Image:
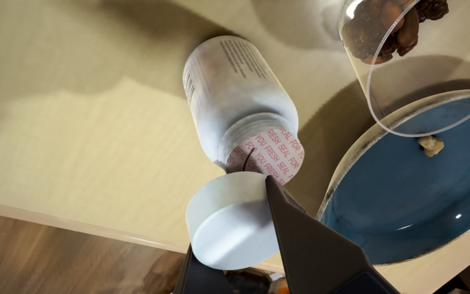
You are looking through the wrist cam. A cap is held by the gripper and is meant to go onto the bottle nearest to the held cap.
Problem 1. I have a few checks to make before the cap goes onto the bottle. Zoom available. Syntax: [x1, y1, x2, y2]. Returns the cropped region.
[60, 44, 310, 294]
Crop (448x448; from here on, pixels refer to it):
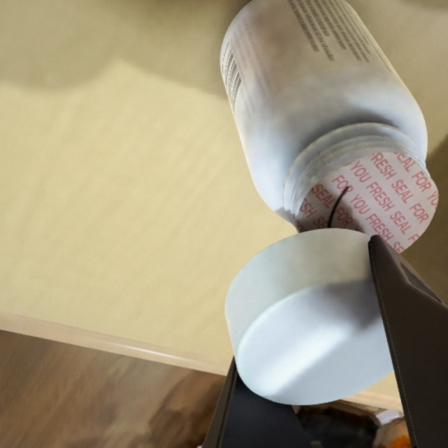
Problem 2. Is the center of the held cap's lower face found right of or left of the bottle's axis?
left
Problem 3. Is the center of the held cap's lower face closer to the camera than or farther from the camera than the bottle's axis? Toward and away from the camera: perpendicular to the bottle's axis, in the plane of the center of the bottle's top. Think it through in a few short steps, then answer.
Leading end at (312, 294), bottle at (370, 215)
Gap along the axis ≈ 8.1 mm
Pushed straight on, it lands at (305, 272)
Its miss has a component of 28.1 px farther from the camera
Scale that way ≈ 2.75 px/mm
Offset = 28.1 / 2.75 = 10.2 mm
=> farther
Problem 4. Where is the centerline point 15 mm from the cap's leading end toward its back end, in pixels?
(328, 341)
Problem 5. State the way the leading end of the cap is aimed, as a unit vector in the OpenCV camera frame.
[-0.25, -0.61, 0.76]
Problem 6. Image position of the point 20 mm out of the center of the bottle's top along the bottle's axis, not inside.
(397, 271)
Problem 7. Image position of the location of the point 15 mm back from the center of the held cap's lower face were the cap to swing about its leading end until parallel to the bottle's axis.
(328, 341)
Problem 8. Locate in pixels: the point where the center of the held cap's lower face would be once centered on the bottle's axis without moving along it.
(381, 237)
